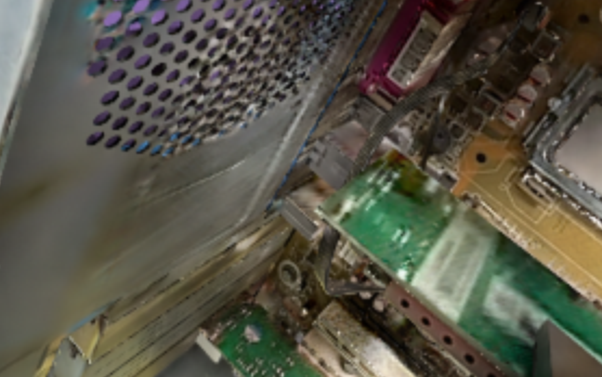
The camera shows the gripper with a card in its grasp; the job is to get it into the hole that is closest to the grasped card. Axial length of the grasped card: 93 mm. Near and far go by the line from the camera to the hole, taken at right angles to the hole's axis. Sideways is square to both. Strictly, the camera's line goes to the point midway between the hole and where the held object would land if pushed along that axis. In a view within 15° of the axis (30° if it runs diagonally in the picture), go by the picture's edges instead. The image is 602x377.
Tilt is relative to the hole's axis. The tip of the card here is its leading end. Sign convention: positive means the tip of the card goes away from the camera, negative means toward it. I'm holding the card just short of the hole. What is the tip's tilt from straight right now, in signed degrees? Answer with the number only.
-2

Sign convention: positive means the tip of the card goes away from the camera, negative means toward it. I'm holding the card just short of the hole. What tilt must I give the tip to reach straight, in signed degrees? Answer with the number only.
2

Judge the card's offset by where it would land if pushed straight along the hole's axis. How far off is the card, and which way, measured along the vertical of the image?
2.7 mm toward the top

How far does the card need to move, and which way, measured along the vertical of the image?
2.7 mm toward the bottom

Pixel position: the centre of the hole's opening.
[206, 67]

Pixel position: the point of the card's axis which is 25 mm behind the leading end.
[422, 240]

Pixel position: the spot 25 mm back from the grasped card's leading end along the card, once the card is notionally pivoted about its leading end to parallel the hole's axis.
[421, 242]

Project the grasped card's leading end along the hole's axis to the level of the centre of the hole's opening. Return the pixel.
[210, 59]
